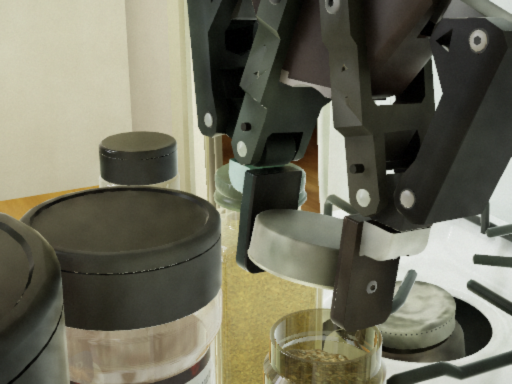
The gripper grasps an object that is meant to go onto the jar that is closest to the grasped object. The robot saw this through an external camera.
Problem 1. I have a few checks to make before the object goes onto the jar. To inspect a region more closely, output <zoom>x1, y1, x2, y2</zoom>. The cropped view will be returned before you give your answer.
<zoom>160, 114, 430, 384</zoom>
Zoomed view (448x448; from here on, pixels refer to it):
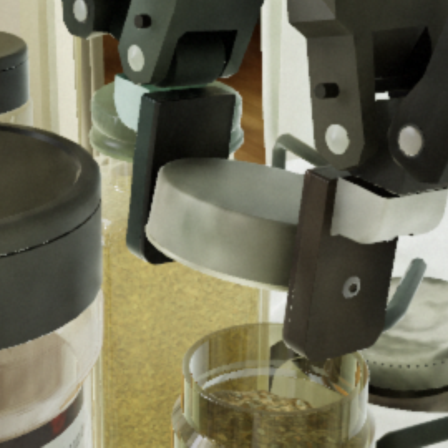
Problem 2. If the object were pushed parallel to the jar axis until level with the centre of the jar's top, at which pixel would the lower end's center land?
(250, 361)
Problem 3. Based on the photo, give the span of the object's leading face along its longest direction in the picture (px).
222
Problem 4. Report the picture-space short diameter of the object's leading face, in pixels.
65
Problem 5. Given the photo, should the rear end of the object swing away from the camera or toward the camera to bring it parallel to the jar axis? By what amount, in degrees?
8° toward
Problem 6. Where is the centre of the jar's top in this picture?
(274, 365)
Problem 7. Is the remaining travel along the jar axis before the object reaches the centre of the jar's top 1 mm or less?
no
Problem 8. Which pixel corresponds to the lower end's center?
(253, 252)
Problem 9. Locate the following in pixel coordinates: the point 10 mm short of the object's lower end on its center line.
(263, 206)
